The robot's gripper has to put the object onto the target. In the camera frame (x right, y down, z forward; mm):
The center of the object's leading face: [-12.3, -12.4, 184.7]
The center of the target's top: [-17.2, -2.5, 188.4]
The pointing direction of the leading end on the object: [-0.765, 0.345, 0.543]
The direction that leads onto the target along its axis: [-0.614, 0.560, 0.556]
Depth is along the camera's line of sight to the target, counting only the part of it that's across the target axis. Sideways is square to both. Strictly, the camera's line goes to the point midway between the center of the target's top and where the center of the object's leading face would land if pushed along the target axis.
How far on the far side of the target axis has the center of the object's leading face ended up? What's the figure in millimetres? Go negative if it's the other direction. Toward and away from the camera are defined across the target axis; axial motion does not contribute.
3.0
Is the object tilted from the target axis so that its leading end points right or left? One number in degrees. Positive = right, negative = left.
-15
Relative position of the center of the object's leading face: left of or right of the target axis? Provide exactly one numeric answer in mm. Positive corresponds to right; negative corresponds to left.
-3.7
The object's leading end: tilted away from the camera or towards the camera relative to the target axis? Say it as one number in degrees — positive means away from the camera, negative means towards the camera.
2
